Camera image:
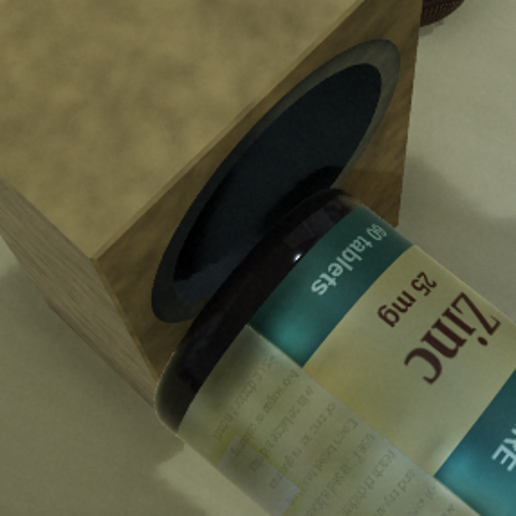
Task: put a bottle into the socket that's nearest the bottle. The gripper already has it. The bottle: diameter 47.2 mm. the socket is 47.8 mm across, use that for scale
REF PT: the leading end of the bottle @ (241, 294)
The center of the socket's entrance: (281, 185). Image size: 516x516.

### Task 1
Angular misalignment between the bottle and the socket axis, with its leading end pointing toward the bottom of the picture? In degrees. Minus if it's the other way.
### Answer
3
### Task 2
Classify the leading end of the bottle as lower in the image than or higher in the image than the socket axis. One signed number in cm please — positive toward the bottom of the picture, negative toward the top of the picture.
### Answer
1.73
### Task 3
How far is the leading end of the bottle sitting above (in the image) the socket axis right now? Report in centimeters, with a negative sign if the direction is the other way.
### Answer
-1.73
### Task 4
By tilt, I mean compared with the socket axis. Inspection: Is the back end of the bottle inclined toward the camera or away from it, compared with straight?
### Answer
The back end is inclined 6° away from the camera.
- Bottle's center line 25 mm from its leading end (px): (363, 395)
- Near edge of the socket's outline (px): (248, 147)
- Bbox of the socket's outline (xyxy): [173, 63, 381, 300]
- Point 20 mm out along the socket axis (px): (375, 266)
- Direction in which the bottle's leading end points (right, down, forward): [-0.76, -0.60, 0.23]
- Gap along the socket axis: 0.55 cm
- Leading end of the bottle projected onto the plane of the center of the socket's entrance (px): (217, 272)
